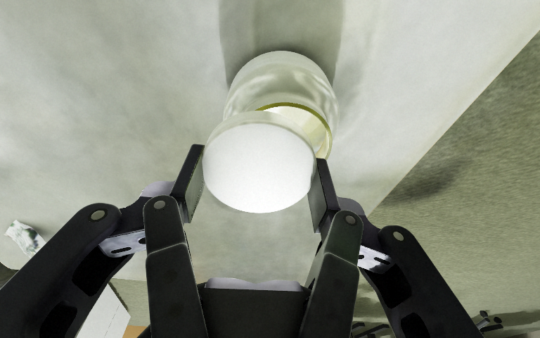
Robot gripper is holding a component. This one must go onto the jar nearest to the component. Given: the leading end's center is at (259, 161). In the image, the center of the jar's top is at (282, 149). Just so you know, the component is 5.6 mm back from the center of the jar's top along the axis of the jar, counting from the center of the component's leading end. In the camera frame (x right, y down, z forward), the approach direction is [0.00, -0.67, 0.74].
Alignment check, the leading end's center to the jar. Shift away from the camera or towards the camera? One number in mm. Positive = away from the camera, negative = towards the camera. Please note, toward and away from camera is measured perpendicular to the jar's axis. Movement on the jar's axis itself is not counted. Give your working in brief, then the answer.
Leading end at (259, 161), jar at (282, 149)
Gap along the axis ≈ 5.6 mm
Pushed straight on, it lands at (260, 155)
Its miss has a component of 5.8 px away from the camera
Scale that way ≈ 1.3 px/mm
Offset = 5.8 / 1.3 = 4.5 mm
Answer: -4.5

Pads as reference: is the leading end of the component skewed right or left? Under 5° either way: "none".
none

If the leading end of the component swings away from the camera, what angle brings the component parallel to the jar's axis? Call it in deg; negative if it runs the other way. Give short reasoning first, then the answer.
Leading end at (259, 161)
10 mm back along its center line: (259, 171)
If it were straight, that would be at (259, 172)
The difference has a component of 1.0 px towards the camera
At about 1.3 px/mm, that's 1.0 / 1.3 = 0.8 mm
Its rear end leans asin(0.8 / 10) = 5° that way, so its leading end points away from the camera
Answer: -5
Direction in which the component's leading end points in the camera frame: [-0.01, -0.61, 0.79]
